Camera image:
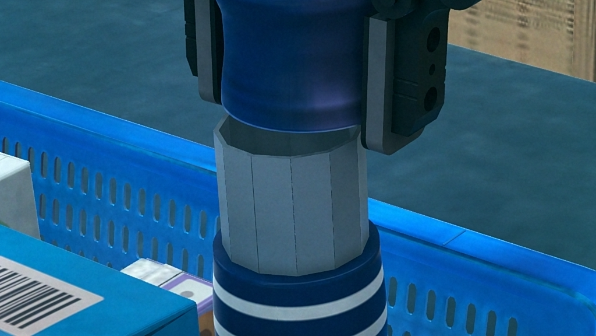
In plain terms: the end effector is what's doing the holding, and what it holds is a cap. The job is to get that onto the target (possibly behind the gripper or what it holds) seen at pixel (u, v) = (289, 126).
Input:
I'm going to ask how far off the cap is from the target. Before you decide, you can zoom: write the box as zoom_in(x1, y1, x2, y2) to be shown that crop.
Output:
zoom_in(150, 0, 450, 300)
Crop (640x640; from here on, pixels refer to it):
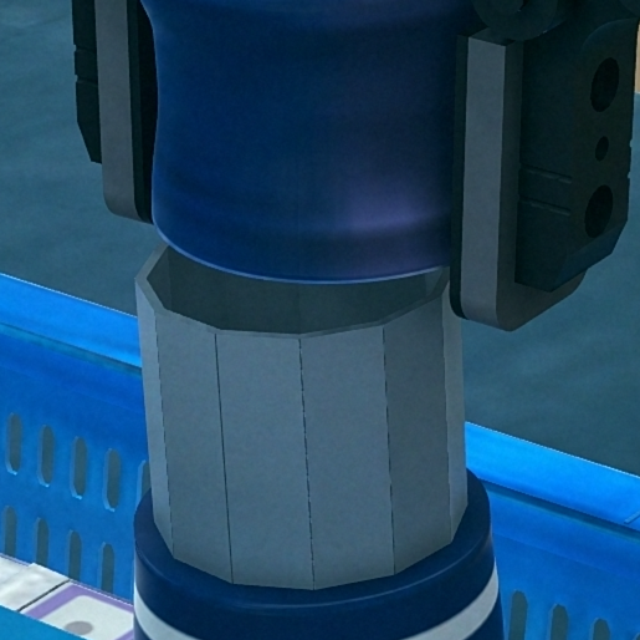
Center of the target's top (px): (297, 269)
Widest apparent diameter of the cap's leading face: 378 px
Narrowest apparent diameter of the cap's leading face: 153 px
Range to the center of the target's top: 45.0 cm
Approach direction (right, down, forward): [0.05, 0.90, 0.43]
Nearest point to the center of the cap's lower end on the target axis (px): (293, 198)
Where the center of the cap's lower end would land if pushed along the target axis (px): (344, 274)
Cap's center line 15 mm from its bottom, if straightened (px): (334, 90)
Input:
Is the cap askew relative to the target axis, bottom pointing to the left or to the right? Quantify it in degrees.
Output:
1 deg left
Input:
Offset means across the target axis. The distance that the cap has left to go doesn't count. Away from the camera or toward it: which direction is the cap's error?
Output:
Toward the camera.
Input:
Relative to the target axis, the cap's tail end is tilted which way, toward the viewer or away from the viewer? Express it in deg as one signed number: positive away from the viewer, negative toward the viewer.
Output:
-1
